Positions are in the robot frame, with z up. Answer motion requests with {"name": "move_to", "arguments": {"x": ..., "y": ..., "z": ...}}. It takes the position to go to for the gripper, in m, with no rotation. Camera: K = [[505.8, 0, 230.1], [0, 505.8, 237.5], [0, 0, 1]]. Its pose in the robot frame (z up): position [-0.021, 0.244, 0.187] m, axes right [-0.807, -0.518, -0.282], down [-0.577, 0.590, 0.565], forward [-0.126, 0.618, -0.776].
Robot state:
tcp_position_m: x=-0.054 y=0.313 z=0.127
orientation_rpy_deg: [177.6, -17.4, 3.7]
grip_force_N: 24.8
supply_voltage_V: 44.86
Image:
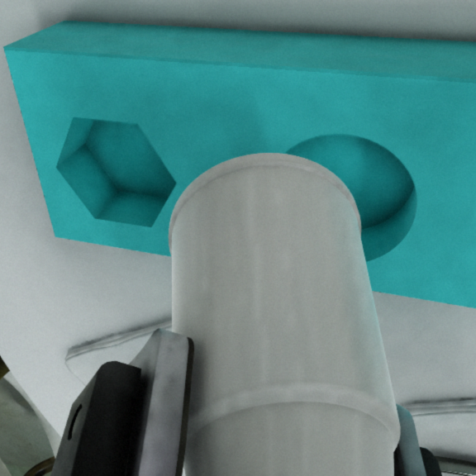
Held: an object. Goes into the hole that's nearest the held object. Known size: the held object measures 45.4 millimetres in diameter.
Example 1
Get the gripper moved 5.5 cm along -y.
{"name": "move_to", "arguments": {"x": -0.054, "y": 0.258, "z": 0.127}}
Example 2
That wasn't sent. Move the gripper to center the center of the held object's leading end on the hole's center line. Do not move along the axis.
{"name": "move_to", "arguments": {"x": -0.073, "y": 0.316, "z": 0.127}}
